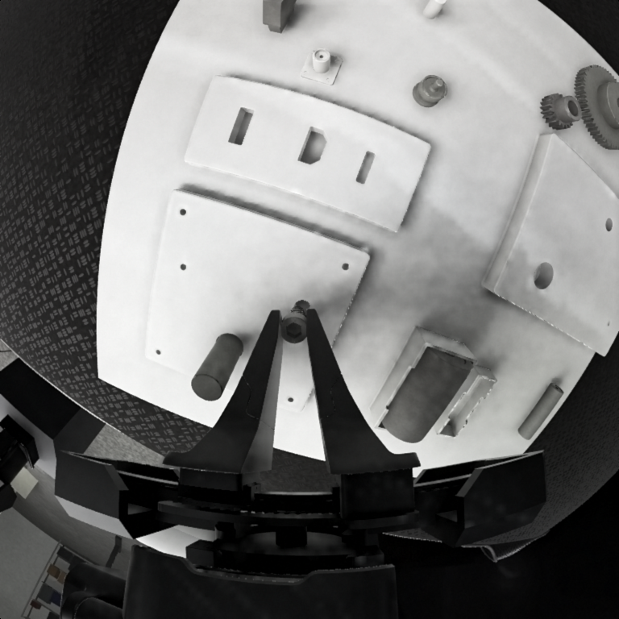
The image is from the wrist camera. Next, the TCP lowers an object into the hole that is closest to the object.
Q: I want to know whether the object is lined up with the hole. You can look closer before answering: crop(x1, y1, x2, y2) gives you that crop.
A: crop(250, 260, 350, 360)
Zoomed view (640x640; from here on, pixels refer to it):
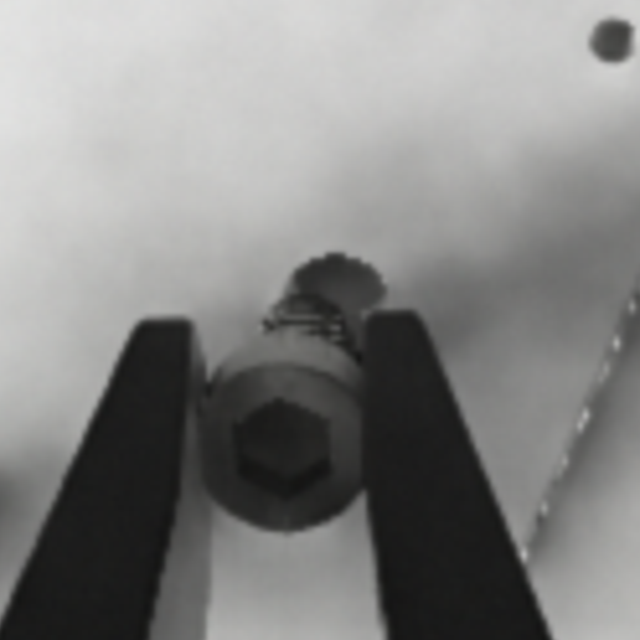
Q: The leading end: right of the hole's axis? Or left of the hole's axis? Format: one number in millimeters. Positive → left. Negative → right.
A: 2.1
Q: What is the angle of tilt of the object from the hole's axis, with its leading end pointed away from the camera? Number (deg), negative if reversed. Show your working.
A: If it were straight, the object would be seen about 23° from end-on
It's seen about 16° from end-on
Its rear end leans 23 - 16 = 7° closer to the camera, so its leading end points farther from the camera
Final answer: 7
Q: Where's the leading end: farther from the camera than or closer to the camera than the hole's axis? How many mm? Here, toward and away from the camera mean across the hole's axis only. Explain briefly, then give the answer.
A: Leading end at x=304, y=339, hole at x=336, y=306
Gap along the axis ≈ 0.6 mm
Pushed straight in, it lands at x=305, y=336
Its miss has a component of 35.6 px farther from the camera
Scale that way ≈ 11.07 px/mm
Offset = 35.6 / 11.07 = 3.2 mm
Final answer: Farther, 3.2 mm
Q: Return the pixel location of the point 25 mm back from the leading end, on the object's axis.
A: x=285, y=434
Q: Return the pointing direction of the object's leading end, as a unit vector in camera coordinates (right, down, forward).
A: [0.02, -0.26, 0.97]
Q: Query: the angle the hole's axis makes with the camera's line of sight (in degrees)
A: 22 degrees
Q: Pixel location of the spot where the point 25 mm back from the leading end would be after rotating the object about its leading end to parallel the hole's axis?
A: x=278, y=472
